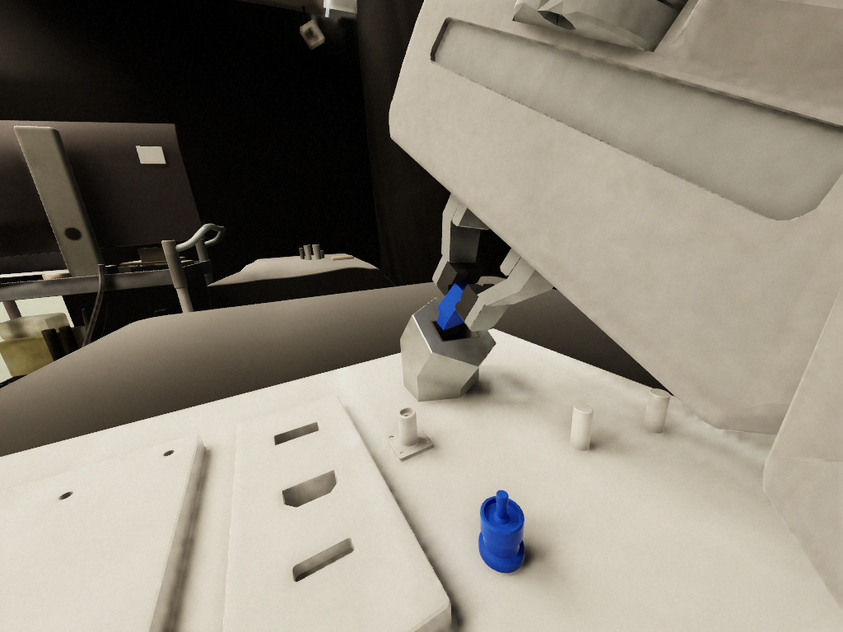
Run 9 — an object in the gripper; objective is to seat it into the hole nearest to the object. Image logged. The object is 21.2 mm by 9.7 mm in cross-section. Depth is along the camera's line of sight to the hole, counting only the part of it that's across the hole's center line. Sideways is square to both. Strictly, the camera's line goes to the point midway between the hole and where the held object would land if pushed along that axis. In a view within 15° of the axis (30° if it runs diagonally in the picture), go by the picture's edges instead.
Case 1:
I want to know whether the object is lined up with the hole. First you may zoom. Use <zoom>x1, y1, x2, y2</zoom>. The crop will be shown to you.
<zoom>370, 270, 480, 380</zoom>
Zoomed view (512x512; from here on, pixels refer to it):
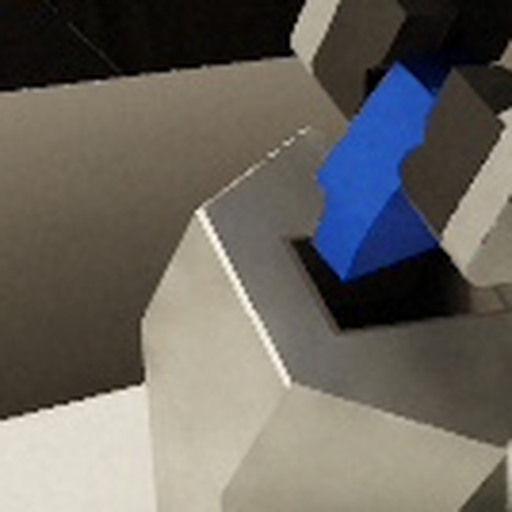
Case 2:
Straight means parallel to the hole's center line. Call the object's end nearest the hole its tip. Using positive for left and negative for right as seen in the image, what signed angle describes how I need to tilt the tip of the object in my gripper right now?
7°
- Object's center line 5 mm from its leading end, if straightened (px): (404, 210)
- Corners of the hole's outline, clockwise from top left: (289, 239), (451, 225), (505, 309), (340, 331)
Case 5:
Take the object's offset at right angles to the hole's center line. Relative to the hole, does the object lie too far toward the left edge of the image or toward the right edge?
It lies too far toward the left edge.
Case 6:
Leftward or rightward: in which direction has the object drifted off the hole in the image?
Leftward
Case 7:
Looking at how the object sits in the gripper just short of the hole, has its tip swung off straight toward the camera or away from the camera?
Its tip has swung 3° away from the camera.
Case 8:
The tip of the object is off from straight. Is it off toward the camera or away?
away
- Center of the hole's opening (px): (399, 274)
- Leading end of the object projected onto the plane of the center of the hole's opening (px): (360, 280)
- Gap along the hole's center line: 7.6 mm
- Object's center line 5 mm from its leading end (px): (398, 209)
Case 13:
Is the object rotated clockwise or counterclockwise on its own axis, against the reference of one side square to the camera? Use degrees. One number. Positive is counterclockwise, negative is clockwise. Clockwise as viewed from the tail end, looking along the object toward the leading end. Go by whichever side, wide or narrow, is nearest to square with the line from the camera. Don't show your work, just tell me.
-35
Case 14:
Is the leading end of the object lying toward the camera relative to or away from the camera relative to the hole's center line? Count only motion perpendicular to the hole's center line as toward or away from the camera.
Toward
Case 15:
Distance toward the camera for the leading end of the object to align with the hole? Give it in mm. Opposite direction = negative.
-5.0
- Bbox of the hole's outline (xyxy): [289, 225, 505, 331]
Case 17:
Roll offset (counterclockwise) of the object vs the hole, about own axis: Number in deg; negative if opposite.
10
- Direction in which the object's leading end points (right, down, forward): [-0.23, 0.70, 0.68]
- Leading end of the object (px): (386, 239)
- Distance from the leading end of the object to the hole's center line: 6.2 mm
